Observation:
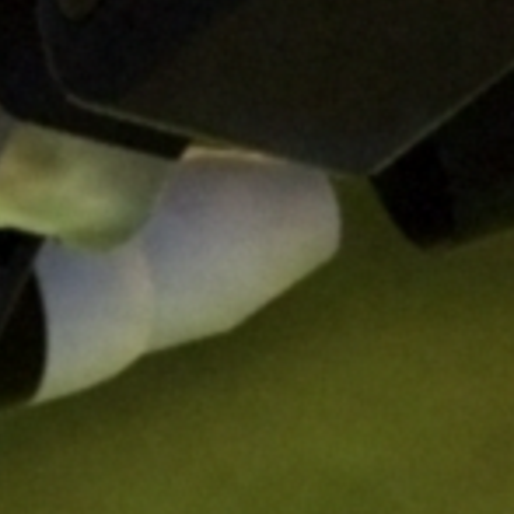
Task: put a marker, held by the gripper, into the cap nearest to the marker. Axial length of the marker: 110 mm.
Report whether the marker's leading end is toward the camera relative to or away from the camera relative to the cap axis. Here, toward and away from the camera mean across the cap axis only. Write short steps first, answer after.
Leading end at [312, 208], cap at [405, 163]
Gap along the axis ≈ 5.1 mm
Pushed straight in, it lands at [369, 183]
Its miss has a component of 41.3 px away from the camera
Scale that way ≈ 4.98 px/mm
Offset = 41.3 / 4.98 = 8.3 mm
=> Away

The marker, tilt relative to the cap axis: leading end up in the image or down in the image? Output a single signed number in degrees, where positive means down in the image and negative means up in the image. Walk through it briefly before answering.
Leading end at [312, 208]
20 mm back along its center line: [87, 269]
If it were straight, that would be at [87, 309]
The difference has a component of 36.5 px up in the image
At about 13.27 px/mm, that's 36.5 / 13.27 = 2.8 mm
Its tail end leans asin(2.8 / 20) = 8° that way, so its leading end points down in the image
=> 8

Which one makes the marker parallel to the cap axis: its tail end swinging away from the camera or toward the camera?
Away
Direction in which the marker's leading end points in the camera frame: [0.87, -0.26, 0.42]
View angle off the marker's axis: 61°
